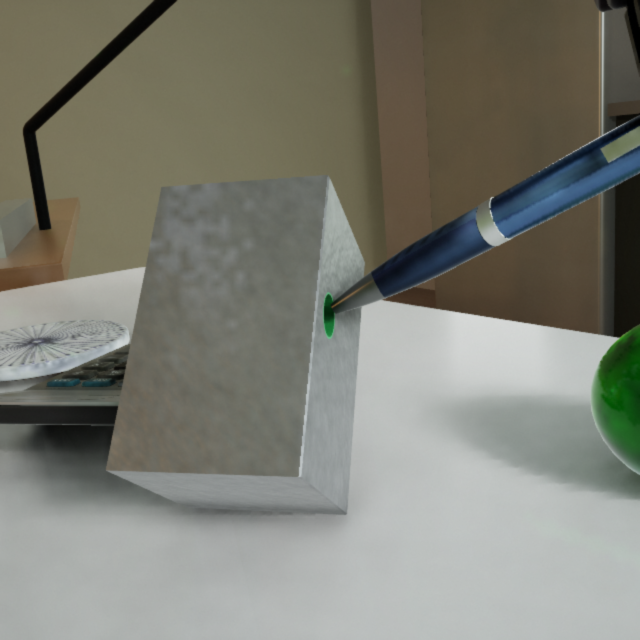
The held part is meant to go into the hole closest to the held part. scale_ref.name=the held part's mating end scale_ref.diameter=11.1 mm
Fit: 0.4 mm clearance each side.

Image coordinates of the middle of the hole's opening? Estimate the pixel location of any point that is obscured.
(329, 315)
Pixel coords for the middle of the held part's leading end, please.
(333, 309)
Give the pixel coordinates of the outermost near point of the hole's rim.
(323, 315)
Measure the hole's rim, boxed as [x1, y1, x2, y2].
[323, 294, 334, 337]
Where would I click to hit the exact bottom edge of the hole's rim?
(329, 337)
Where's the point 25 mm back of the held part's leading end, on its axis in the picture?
(412, 266)
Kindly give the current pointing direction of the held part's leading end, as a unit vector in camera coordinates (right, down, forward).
[-0.86, 0.46, 0.23]
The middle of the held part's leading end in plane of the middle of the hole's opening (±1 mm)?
Yes
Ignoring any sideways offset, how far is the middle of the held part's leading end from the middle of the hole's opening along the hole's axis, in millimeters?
0.9 mm
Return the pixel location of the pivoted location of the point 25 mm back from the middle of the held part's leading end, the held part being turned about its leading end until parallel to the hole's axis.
(422, 306)
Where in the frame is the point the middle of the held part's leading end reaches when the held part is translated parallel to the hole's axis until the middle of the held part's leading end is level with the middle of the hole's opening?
(330, 309)
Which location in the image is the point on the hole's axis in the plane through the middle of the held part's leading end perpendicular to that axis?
(332, 315)
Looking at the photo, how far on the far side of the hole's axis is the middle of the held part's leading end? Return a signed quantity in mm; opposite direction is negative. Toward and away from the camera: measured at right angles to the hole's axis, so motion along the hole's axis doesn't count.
1.5
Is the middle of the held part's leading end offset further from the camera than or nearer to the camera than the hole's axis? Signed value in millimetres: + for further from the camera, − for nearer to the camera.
1.5
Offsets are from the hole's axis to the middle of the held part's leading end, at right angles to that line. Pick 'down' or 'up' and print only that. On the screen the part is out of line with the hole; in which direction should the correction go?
down
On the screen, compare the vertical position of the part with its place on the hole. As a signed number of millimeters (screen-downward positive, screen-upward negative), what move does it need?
+1.8 mm
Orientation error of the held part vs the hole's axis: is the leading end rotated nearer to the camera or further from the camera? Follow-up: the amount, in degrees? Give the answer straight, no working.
0.7° nearer
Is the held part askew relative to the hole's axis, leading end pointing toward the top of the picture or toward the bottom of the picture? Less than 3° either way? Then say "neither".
Down
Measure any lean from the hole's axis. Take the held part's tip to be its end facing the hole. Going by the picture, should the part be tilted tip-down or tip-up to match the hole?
tip-up
